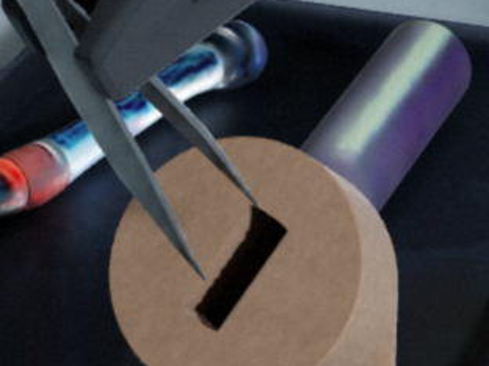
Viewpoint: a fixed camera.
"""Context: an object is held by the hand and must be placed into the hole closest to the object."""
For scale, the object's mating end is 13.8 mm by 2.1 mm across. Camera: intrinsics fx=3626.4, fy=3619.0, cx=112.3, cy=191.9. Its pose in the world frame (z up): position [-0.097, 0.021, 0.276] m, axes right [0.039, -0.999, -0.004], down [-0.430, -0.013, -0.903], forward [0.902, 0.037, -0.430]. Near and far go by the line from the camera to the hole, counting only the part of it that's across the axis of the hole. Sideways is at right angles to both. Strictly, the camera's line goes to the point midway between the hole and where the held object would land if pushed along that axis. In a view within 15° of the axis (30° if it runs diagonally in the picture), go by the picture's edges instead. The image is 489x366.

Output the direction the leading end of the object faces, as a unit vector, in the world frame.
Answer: [0.71, -0.22, -0.67]
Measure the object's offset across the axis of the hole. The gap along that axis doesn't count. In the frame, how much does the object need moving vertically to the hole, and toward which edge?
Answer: 3.1 mm, toward the bottom edge
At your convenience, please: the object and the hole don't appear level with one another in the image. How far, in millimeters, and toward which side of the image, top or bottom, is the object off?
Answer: Toward the top, 3.1 mm
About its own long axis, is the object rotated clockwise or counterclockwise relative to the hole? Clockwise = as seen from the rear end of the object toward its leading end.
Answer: counterclockwise
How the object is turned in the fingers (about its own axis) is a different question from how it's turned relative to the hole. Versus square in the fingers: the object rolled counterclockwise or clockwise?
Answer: clockwise
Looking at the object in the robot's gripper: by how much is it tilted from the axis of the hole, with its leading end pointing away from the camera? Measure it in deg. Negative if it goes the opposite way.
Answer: 1
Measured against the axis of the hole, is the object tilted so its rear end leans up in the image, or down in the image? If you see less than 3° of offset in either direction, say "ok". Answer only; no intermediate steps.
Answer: up
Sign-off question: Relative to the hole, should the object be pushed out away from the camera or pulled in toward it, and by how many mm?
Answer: Out away from the camera, 2.1 mm
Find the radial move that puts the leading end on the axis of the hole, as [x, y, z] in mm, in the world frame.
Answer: [-0.2, 3.2, -2.0]
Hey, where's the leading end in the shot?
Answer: (230, 242)
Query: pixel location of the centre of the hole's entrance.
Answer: (233, 267)
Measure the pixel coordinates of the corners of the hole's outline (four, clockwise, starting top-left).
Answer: (251, 202), (289, 229), (215, 333), (178, 306)
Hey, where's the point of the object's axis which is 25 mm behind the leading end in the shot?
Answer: (191, 190)
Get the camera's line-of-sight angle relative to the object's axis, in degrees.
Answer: 21
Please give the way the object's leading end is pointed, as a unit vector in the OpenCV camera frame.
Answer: [0.25, 0.30, 0.92]
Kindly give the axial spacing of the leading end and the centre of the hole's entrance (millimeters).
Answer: 12.0
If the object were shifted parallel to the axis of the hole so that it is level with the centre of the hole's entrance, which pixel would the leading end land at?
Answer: (255, 255)
